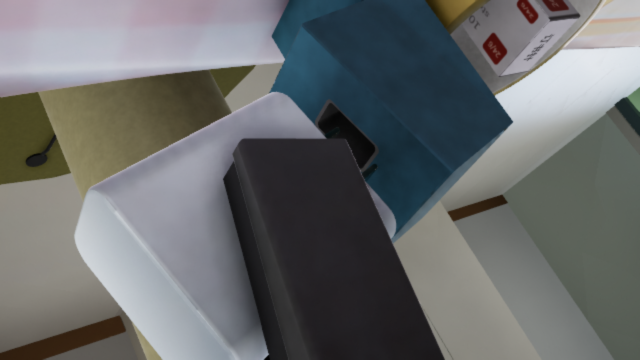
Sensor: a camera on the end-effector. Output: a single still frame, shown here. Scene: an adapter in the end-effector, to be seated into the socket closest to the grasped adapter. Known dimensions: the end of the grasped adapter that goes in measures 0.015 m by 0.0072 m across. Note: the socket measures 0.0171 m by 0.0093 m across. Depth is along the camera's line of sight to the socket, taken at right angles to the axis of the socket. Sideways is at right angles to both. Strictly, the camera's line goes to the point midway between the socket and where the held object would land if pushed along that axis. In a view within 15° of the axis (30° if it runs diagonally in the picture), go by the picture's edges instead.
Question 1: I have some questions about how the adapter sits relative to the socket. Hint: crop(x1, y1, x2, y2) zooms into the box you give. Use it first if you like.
crop(190, 80, 460, 350)
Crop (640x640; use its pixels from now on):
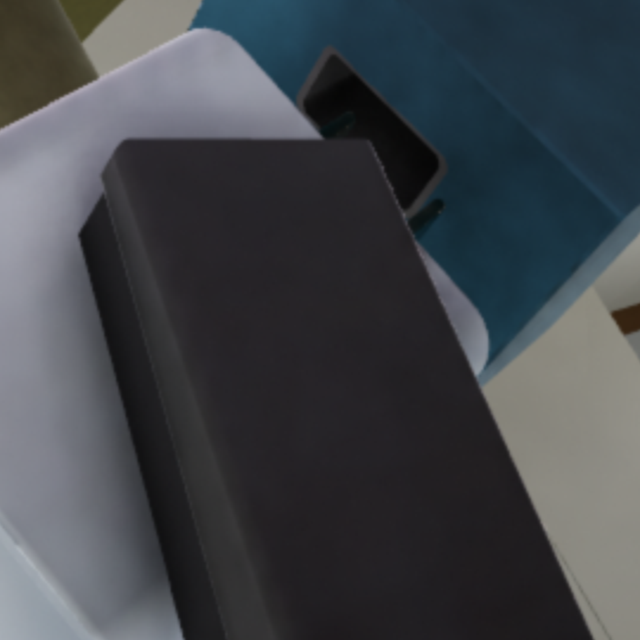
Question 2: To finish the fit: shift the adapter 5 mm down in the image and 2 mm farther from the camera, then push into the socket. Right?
No. That move goes the wrong way. Move the adapter 5 mm up in the image and 2 mm farther from the camera. Then push it straight in.
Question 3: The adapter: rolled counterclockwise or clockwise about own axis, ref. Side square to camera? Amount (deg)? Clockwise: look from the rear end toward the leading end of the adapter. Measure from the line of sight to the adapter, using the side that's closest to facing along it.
14° counterclockwise
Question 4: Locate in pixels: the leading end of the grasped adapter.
(387, 173)
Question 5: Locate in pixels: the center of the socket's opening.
(369, 133)
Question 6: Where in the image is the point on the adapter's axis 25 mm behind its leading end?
(233, 278)
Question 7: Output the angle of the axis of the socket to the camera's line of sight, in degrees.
44
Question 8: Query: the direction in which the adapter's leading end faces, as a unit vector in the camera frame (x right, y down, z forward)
[0.62, -0.43, 0.66]
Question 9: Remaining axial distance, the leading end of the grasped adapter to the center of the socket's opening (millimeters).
3 mm
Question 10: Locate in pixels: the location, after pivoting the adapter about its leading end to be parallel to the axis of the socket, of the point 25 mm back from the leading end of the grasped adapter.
(231, 274)
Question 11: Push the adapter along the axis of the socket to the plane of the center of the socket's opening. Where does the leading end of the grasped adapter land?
(403, 163)
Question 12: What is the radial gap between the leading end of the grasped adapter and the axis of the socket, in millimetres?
5
